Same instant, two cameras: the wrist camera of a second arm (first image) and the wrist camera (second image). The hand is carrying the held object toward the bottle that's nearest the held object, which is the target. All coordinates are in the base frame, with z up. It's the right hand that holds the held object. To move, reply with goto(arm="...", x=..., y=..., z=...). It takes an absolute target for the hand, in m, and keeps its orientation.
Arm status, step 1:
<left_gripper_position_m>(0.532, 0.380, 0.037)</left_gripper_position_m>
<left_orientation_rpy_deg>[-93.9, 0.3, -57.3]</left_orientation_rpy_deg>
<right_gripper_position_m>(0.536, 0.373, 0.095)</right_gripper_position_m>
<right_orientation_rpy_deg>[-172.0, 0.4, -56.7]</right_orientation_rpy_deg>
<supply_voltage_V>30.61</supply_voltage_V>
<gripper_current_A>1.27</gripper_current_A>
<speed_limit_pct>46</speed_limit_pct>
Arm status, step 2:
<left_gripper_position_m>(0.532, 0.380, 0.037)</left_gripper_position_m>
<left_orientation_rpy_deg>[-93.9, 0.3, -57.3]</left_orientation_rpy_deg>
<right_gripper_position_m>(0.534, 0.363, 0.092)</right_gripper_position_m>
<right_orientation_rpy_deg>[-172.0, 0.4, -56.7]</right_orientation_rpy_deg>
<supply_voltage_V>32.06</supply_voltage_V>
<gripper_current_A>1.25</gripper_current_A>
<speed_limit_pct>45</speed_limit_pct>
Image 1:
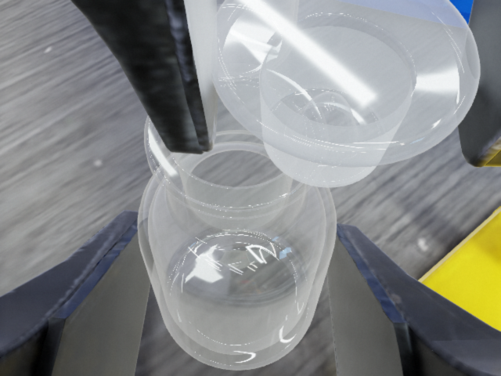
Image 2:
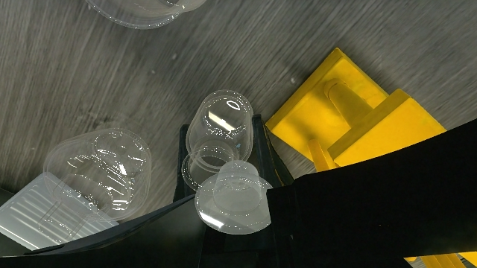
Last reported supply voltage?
32.06 V

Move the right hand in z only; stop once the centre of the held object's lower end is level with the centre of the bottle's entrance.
goto(arm="right", x=0.534, y=0.363, z=0.090)

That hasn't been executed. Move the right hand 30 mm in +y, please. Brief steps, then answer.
Now at (0.534, 0.363, 0.092)
Move by (0.000, 0.030, 0.000)
x: 0.534 + 0.000 = 0.534
y: 0.363 + 0.030 = 0.393
z: 0.092 + 0.000 = 0.092
Answer: goto(arm="right", x=0.534, y=0.393, z=0.092)
